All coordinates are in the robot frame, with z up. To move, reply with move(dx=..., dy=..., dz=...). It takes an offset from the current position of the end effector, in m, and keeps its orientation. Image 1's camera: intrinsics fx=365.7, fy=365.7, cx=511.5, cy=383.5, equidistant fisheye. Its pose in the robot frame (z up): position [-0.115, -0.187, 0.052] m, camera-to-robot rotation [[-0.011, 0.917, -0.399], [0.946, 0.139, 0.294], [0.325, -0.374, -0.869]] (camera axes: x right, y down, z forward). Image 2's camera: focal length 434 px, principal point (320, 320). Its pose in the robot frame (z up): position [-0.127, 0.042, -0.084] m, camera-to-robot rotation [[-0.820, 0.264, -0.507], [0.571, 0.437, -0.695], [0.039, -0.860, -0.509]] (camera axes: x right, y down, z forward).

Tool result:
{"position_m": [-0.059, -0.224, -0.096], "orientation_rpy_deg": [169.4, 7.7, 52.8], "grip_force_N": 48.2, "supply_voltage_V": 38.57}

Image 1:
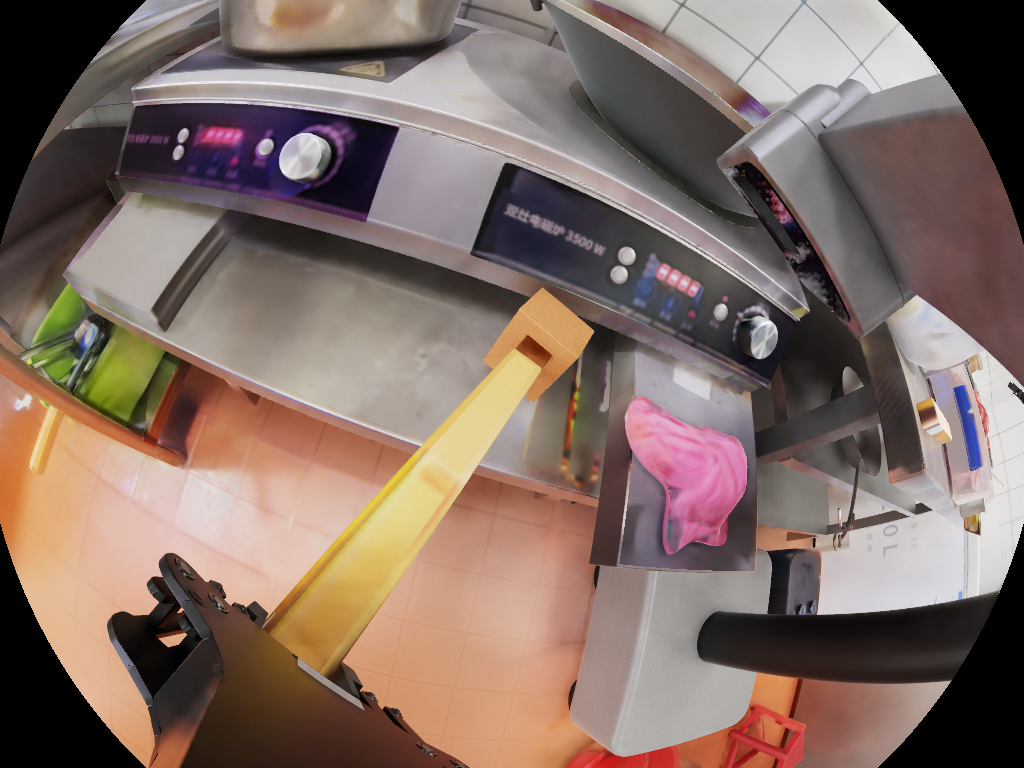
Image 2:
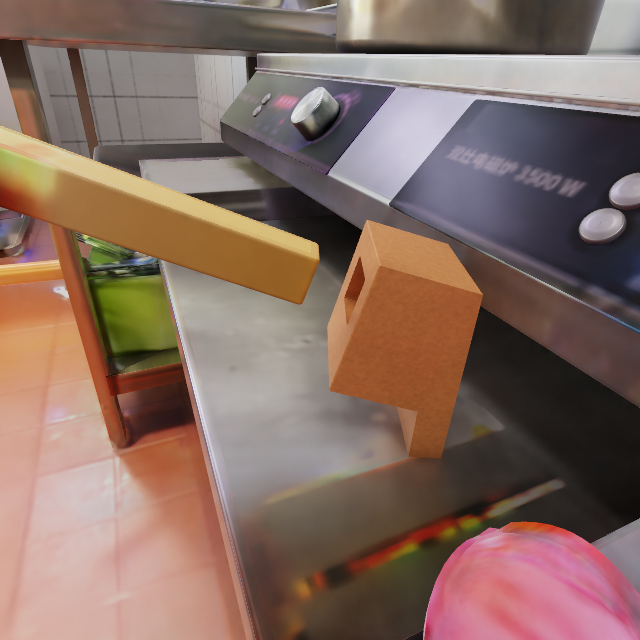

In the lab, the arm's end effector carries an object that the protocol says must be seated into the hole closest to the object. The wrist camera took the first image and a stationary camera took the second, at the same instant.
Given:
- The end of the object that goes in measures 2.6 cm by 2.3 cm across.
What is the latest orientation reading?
[169.4, 7.7, 52.8]
